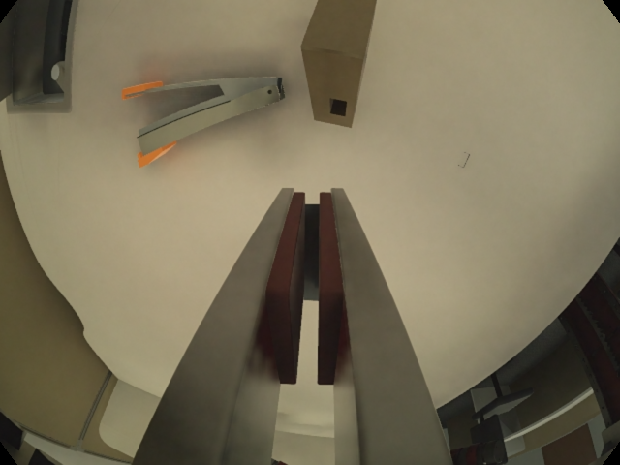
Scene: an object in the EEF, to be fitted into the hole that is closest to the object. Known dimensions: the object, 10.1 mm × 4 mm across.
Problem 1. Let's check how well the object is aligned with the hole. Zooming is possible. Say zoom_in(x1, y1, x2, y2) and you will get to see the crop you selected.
zoom_in(150, 0, 500, 350)
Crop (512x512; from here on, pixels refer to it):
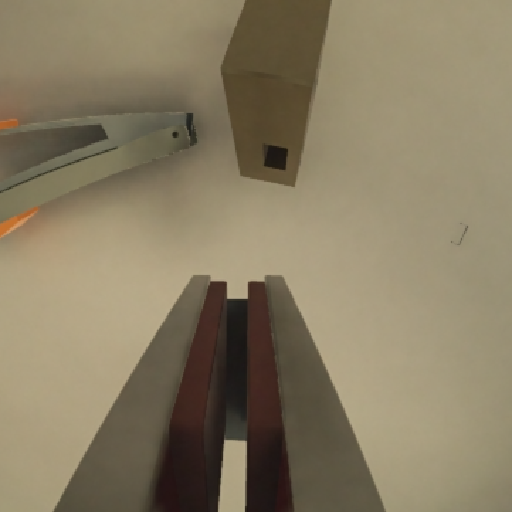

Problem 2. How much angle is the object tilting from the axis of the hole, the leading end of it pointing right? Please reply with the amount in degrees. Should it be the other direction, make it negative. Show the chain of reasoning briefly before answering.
Leading end at (240, 300)
20 mm back along its center line: (239, 403)
If it were straight, that would be at (216, 400)
The difference has a component of 23.3 px right
At about 5.14 px/mm, that's 23.3 / 5.14 = 4.5 mm
Its tail end leans asin(4.5 / 20) = 13° that way, so its leading end points left
Answer: -13

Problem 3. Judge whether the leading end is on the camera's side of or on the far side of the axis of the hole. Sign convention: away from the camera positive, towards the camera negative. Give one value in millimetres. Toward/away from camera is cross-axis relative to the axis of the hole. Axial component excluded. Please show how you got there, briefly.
Leading end at (240, 300), hole at (275, 157)
Gap along the axis ≈ 32.7 mm
Pushed straight in, it lands at (277, 148)
Its miss has a component of 9.7 px towards the camera
Scale that way ≈ 2.05 px/mm
Offset = 9.7 / 2.05 = 4.7 mm
Answer: -4.7

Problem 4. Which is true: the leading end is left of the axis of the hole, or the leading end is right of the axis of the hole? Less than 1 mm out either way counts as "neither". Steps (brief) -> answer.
Leading end at (240, 300), hole at (275, 157)
Gap along the axis ≈ 32.7 mm
Pushed straight in, it lands at (277, 148)
Its miss has a component of 0.1 px right
Scale that way ≈ 4.73 px/mm
Offset = 0.1 / 4.73 = 0.0 mm
Answer: neither

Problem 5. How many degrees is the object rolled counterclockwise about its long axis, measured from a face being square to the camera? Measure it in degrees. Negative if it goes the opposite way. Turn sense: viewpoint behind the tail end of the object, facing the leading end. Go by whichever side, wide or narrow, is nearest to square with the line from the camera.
8

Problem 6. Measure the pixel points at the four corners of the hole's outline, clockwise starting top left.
(262, 143), (288, 148), (285, 170), (263, 166)

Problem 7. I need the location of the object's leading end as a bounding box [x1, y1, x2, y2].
[225, 298, 253, 301]
